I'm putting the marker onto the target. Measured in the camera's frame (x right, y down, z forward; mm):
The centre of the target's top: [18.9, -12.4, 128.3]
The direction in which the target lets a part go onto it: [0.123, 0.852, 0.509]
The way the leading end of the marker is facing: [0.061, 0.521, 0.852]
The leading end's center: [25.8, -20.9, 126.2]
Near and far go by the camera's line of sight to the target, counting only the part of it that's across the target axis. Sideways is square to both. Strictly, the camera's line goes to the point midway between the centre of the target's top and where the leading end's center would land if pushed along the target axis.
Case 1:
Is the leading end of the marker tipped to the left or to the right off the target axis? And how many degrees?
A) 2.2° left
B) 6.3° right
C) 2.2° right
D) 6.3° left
D
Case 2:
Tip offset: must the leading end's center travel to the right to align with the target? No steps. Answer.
no
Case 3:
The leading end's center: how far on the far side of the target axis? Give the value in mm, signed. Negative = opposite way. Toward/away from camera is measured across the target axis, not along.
3.6
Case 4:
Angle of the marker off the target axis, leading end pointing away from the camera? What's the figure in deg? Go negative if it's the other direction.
27.2
